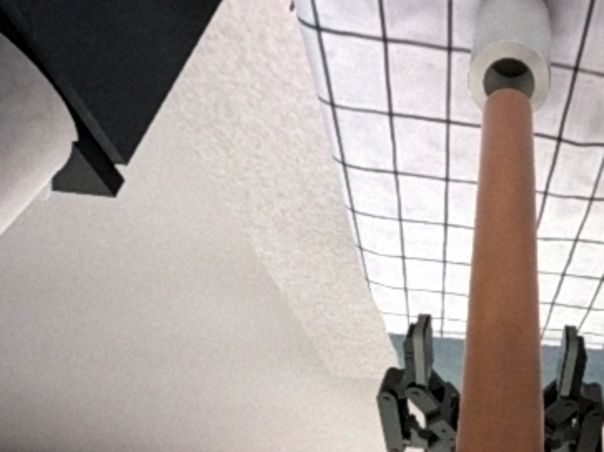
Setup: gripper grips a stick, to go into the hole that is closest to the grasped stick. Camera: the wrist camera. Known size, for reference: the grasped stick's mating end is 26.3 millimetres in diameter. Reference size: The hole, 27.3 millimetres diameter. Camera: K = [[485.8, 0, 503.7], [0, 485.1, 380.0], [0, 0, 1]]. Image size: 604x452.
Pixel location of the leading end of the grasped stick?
(507, 112)
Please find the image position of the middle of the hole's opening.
(509, 84)
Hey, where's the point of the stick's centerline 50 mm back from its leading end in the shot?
(505, 170)
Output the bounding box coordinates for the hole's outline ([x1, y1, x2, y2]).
[483, 57, 534, 109]
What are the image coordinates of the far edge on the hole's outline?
(507, 109)
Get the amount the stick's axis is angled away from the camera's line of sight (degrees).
27 degrees
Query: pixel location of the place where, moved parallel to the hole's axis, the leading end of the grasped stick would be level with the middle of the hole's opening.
(508, 92)
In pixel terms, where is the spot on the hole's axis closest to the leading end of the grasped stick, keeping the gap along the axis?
(507, 105)
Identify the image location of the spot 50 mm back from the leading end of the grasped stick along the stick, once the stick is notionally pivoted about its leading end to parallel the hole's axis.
(503, 180)
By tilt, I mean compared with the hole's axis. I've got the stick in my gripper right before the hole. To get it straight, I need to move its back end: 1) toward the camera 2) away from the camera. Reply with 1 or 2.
2
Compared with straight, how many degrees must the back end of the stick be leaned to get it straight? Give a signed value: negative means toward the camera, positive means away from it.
+7°
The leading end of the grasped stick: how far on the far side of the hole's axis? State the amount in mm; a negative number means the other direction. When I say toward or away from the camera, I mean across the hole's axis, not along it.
+4
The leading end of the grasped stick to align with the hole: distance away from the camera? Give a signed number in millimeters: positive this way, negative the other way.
-4
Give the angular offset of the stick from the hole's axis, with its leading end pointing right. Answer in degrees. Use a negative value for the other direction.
-1
